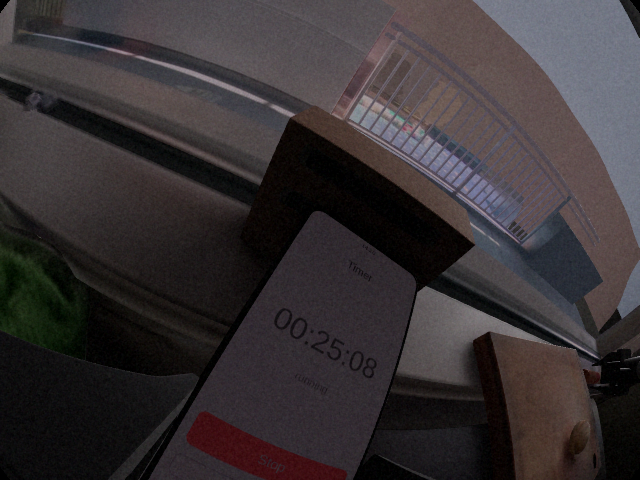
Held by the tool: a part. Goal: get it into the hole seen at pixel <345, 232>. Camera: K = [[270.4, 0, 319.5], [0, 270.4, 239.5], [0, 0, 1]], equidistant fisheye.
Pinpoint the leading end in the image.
[366, 244]

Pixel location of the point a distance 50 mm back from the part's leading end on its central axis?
[333, 325]

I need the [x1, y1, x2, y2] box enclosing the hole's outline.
[284, 189, 404, 272]

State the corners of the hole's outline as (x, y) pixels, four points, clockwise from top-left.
[291, 189], [404, 262], [392, 272], [284, 203]

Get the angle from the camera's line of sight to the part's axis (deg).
48 degrees

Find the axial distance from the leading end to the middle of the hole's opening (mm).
3.7 mm

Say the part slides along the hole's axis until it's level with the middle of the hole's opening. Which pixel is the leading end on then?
[368, 240]

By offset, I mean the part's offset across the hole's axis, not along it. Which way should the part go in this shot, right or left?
It should go left.

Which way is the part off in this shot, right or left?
It's off to the right.

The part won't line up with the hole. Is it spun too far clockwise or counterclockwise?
It's spun 3° too far clockwise.

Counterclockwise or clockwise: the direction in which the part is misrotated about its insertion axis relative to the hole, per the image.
clockwise

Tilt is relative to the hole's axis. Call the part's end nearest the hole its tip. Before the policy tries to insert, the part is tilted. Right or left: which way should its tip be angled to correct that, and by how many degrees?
Left, 3 degrees

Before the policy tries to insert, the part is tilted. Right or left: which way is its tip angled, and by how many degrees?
Right, 3 degrees

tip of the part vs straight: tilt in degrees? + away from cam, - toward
-10°

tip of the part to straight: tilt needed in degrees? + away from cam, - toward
+10°

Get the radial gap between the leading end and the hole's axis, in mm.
13.5 mm
